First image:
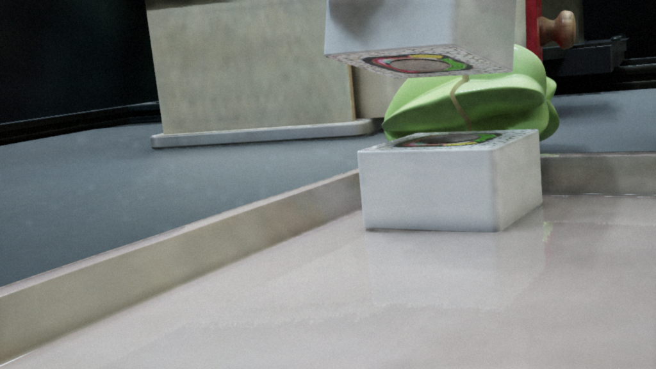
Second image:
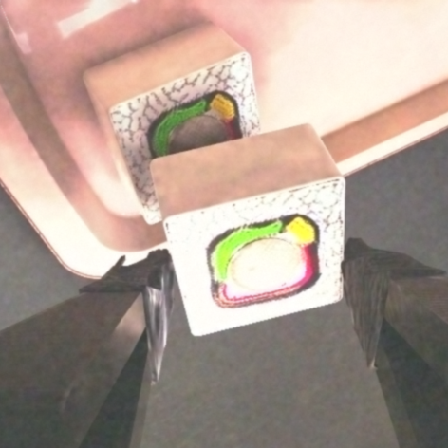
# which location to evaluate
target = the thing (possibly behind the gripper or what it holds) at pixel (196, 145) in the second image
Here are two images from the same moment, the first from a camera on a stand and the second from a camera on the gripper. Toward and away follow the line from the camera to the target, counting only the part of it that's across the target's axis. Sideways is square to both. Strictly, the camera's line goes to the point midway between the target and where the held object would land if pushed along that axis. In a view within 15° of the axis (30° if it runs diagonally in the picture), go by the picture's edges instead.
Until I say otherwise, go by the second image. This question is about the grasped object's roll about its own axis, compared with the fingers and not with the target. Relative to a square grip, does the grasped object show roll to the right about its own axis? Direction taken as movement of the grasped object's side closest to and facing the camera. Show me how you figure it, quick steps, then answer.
Across its leading end, its midline runs from (164, 222) to (314, 186)
Square in the fingers, that would run from (162, 216) to (314, 193)
So it's rolled about 6° to the left
=> No
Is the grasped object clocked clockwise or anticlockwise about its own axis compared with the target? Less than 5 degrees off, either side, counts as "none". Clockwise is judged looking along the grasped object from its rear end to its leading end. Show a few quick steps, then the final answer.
Across its leading end, its midline runs from (164, 222) to (314, 186)
Matched to the target, that would run from (165, 226) to (314, 183)
So it's rolled about 3° clockwise
=> none
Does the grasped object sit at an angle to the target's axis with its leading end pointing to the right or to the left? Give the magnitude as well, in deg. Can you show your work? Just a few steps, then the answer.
Leading end at (239, 204)
20 mm back along its center line: (261, 261)
If it were straight, that would be at (281, 255)
The difference has a component of 19.2 px to the left
At about 4.63 px/mm, that's 19.2 / 4.63 = 4.1 mm
Its rear end leans asin(4.1 / 20) = 12° that way, so its leading end points to the right
=> 12 degrees right
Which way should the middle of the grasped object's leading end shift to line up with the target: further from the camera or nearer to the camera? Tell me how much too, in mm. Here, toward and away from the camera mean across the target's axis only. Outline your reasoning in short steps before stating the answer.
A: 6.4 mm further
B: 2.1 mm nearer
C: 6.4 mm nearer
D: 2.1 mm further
The second image: leading end at (239, 204), target at (196, 145)
The first image: leading end at (419, 66), target at (449, 137)
Let g be the gap along the axis, d the offset away from the second image's camera, and s the offset to the right in the second image
s ≈ -1.1 mm
In the second image it looks 17.1 mm out along the axis: 0.63 g + 0.78 d = 17.1
In the first image it looks 19.2 mm out along the axis: 0.99 g + 0.01 d - 0.11 s = 19.2
Solving: g = 19.2 mm, d = 6.4 mm
=> C
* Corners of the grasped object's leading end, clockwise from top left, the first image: (320, 58), (453, 47), (514, 74), (394, 81)
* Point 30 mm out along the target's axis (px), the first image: (441, 21)
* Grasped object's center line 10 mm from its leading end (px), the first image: (421, 28)
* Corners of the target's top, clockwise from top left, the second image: (105, 110), (251, 49), (269, 173), (148, 229)
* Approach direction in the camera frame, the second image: [-0.44, -0.62, 0.65]
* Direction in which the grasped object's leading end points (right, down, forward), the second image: [-0.21, -0.69, 0.69]
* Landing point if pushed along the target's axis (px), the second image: (206, 163)
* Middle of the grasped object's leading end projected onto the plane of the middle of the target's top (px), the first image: (425, 139)
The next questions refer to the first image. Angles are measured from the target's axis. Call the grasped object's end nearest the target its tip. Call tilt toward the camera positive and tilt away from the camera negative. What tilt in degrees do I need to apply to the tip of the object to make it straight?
-12°
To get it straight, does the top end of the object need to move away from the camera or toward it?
Toward
